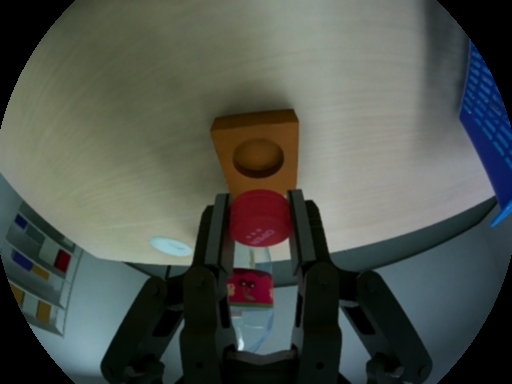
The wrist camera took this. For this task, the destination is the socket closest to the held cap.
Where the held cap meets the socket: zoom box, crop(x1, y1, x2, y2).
crop(180, 80, 370, 270)
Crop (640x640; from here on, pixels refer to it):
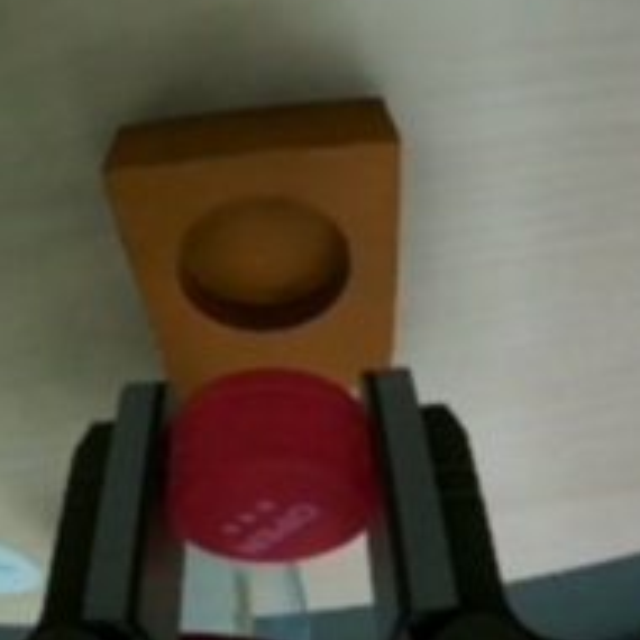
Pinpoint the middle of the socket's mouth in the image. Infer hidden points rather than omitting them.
[263, 269]
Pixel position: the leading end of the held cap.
[269, 433]
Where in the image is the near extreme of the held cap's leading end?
[268, 366]
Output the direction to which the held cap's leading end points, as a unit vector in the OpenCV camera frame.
[0.00, -0.74, 0.67]
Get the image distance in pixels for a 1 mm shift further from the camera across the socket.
3.9
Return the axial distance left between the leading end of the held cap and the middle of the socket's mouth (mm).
41.5
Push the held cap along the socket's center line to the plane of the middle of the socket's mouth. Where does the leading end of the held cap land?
[265, 258]
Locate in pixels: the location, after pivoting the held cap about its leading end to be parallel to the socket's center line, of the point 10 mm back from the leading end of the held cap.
[270, 492]
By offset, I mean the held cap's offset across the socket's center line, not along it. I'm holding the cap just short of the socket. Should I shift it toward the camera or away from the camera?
I should shift it away from the camera.
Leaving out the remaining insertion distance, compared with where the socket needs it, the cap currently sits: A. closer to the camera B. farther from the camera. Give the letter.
A
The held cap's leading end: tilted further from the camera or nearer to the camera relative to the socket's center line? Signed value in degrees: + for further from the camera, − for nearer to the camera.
0.9
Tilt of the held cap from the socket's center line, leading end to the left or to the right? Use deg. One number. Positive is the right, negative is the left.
0.2
